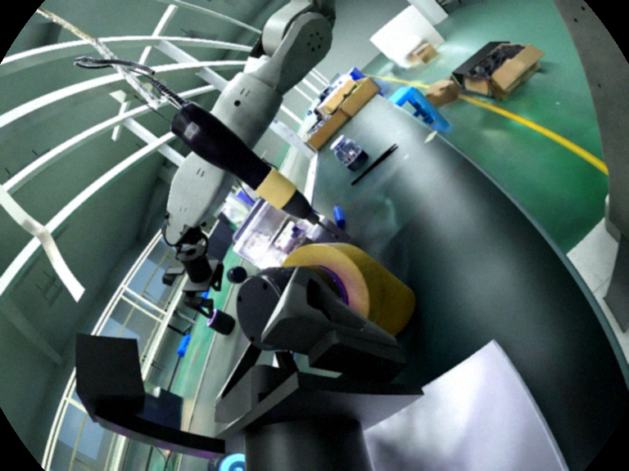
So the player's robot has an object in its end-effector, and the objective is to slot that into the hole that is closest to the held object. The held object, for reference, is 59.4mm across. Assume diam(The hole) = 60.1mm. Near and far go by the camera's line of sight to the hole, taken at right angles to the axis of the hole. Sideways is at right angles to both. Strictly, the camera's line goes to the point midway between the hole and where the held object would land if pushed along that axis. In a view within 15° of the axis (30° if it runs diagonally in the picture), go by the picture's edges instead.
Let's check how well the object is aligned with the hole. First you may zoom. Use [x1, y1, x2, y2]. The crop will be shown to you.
[230, 210, 400, 380]
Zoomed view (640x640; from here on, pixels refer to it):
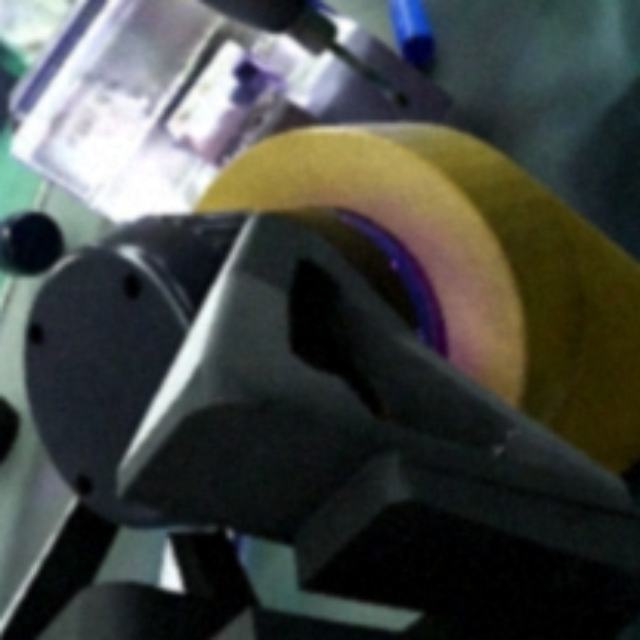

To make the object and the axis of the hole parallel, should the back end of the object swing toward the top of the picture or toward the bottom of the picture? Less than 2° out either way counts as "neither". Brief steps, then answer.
Leading end at x=324, y=335
50 mm back along its center line: x=164, y=377
If it were straight, that would be at x=172, y=392
The difference has a component of 16.3 px toward the top of the picture
At about 5.49 px/mm, that's 16.3 / 5.49 = 3.0 mm
Its back end leans asin(3.0 / 50) = 3° that way, so its leading end points toward the bottom of the picture
Answer: Down

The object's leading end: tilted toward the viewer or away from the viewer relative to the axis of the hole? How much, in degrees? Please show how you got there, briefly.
Leading end at x=324, y=335
50 mm back along its center line: x=164, y=377
If it were straight, that would be at x=172, y=392
The difference has a component of 2.5 px away from the viewer
At about 3.83 px/mm, that's 2.5 / 3.83 = 0.7 mm
Its back end leans asin(0.7 / 50) = 1° that way, so its leading end points toward the viewer
Answer: 1° toward

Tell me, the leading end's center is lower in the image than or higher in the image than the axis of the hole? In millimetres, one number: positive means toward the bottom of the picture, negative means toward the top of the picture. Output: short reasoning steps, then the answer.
Leading end at x=324, y=335, hole at x=326, y=337
Gap along the axis ≈ 2.2 mm
Pushed straight in, it lands at x=330, y=333
Its miss has a component of 2.5 px toward the top of the picture
Scale that way ≈ 4.41 px/mm
Offset = 2.5 / 4.41 = 0.6 mm
Answer: -0.6
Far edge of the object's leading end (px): x=235, y=369
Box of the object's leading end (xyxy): [227, 209, 438, 458]
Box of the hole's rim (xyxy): [223, 206, 447, 462]
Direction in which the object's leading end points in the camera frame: [0.58, 0.05, 0.81]
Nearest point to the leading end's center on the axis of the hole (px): x=321, y=339
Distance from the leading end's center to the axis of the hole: 1.4 mm
